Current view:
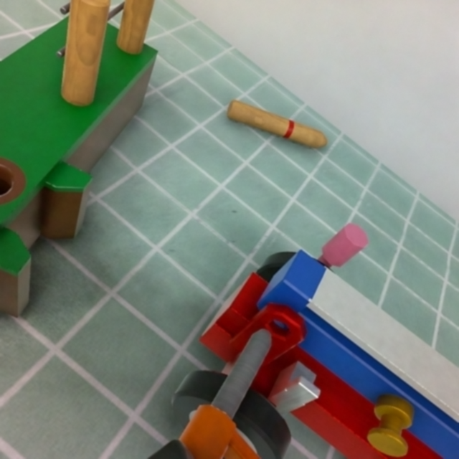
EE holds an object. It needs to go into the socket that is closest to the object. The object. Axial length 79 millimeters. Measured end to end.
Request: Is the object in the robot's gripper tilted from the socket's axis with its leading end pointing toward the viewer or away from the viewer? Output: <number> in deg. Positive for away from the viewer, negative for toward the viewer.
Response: 1
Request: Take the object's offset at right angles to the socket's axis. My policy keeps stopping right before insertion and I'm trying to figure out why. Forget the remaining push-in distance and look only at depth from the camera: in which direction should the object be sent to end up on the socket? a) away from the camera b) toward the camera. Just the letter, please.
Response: a
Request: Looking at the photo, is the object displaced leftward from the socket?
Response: Yes
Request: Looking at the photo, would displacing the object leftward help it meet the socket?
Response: No
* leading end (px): (265, 332)
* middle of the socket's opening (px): (278, 330)
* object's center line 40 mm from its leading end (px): (213, 426)
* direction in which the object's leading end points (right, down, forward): [0.47, -0.55, 0.69]
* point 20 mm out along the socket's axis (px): (257, 370)
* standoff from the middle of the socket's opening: 0.0062 m
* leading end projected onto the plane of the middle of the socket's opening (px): (272, 321)
